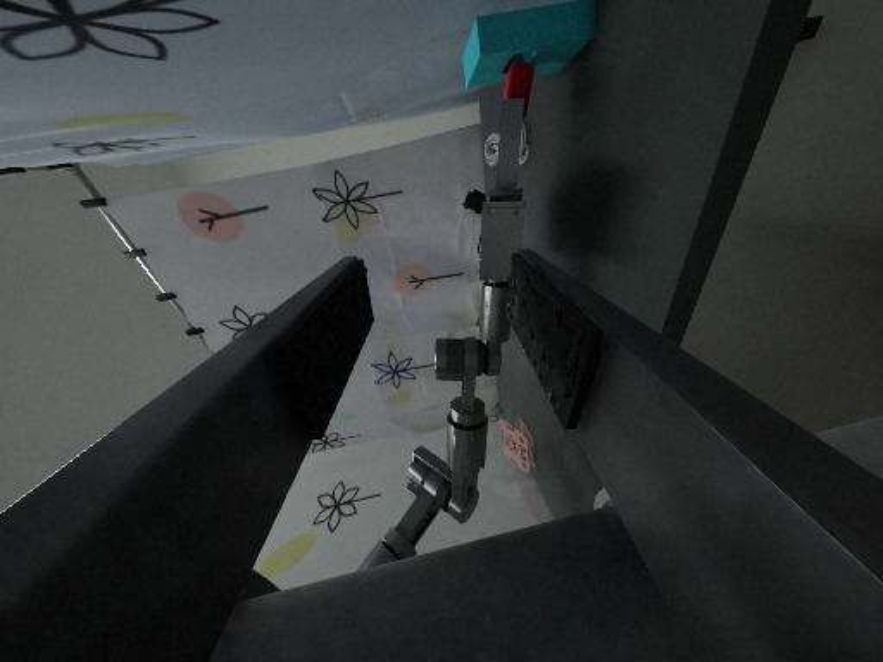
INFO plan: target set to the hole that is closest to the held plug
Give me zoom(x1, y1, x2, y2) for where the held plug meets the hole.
zoom(430, 0, 610, 180)
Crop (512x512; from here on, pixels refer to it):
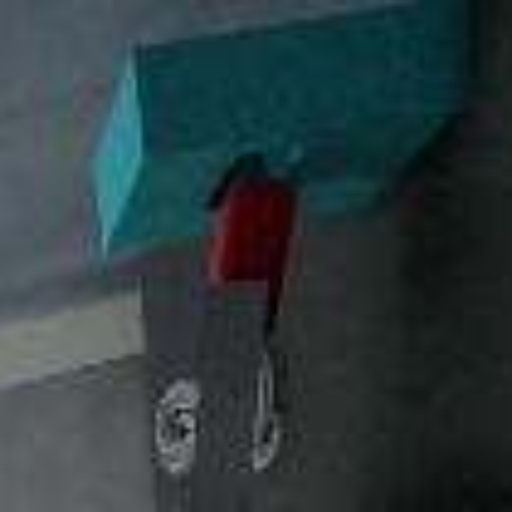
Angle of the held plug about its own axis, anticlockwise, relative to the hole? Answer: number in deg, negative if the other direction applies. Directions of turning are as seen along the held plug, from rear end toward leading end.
7.9
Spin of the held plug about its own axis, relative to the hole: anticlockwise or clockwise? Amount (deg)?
Anticlockwise, 7.9°
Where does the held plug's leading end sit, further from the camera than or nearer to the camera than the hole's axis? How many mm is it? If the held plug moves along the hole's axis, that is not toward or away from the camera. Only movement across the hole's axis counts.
Hard to tell from this view: probably between 13.0 mm nearer and 5.0 mm further. A closer look or another angle would help.
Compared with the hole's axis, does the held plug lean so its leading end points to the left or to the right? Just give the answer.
Right
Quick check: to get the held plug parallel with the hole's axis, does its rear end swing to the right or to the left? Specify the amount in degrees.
Right, 15.3°
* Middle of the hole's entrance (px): x=251, y=179
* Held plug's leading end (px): x=257, y=198
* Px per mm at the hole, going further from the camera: 1.2
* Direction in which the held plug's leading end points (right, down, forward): [0.08, -0.91, -0.41]
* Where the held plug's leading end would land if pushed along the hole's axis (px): x=256, y=177
